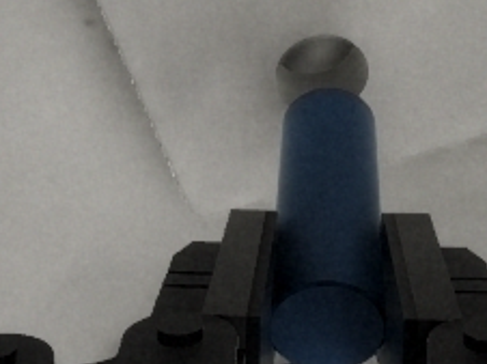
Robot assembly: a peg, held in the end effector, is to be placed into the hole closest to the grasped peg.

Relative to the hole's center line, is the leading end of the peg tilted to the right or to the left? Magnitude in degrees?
7° right

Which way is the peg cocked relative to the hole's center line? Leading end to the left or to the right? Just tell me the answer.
right

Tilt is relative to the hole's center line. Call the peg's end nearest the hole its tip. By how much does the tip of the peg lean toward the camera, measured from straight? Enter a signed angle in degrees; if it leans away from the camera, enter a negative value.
-5°

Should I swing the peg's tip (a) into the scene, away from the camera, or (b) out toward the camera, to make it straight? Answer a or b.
b

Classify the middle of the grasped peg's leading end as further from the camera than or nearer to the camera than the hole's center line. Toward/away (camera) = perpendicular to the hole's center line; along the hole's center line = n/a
further

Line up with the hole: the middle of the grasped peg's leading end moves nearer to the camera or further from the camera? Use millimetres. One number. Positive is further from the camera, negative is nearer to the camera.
-2.2
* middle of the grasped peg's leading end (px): [329, 126]
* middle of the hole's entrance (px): [321, 75]
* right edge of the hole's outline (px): [367, 64]
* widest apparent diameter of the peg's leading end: 93 px
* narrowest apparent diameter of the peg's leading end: 79 px
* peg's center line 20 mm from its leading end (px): [328, 194]
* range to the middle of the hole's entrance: 19.8 cm
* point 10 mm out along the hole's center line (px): [329, 107]
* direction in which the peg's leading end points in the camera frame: [0.01, -0.47, 0.88]
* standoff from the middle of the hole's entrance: 12.4 mm
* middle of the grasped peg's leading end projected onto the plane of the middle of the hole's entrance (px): [319, 86]
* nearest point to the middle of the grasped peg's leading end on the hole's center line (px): [331, 115]
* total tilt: 9°
